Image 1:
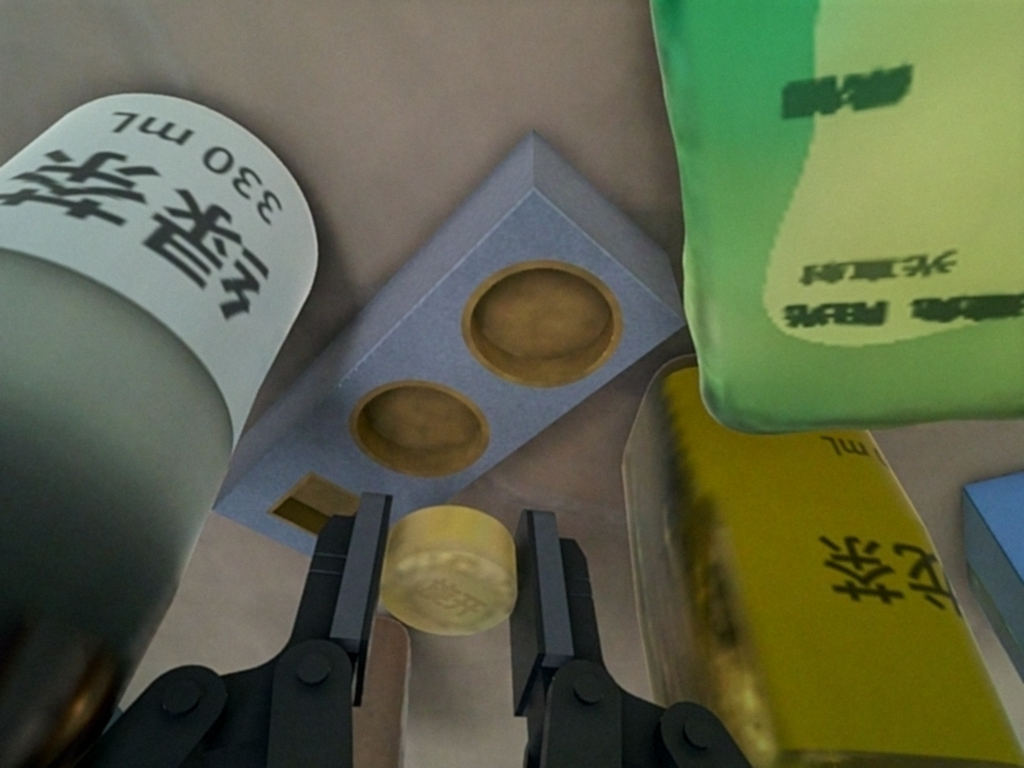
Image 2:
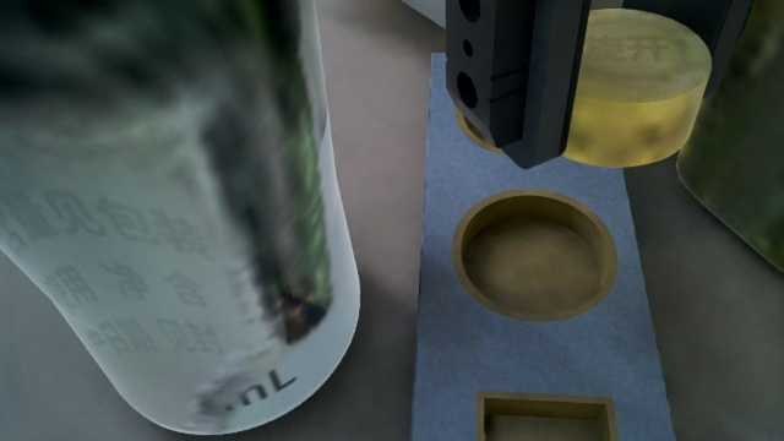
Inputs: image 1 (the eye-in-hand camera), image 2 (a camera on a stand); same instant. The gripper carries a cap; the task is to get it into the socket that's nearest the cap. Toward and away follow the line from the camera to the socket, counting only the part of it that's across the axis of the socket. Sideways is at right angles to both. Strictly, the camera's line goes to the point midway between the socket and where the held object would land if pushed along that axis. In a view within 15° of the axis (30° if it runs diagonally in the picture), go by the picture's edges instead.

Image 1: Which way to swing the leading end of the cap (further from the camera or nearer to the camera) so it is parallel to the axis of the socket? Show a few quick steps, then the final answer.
If it were straight, the cap would be seen about 55° from end-on
It's seen about 50° from end-on
Its tail end leans 55 - 50 = 5° nearer to the camera, so its leading end points further from the camera
Answer: nearer

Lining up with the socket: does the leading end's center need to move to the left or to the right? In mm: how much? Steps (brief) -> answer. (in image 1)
Leading end at (450,546), socket at (419,432)
Gap along the axis ≈ 35.4 mm
Pushed straight in, it lands at (461,436)
Its miss has a component of 42.4 px to the right
Scale that way ≈ 3.74 px/mm
Offset = 42.4 / 3.74 = 11.3 mm
Answer: left, 11.3 mm

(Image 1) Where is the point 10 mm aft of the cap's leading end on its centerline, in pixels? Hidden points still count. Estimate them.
(447,582)

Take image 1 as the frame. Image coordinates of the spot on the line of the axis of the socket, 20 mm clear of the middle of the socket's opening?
(409,489)

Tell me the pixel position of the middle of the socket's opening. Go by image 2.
(533,250)

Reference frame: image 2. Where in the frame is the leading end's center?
(606,117)

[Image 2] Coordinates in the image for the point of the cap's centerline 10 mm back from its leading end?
(616,72)

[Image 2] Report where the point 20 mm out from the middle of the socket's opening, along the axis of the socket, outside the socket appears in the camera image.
(546,194)

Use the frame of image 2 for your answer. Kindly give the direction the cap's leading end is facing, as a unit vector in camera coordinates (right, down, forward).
[0.07, 0.67, 0.74]

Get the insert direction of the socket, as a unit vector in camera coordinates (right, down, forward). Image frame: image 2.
[0.04, 0.61, 0.79]

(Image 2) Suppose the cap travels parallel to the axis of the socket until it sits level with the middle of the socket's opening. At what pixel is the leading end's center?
(572,229)
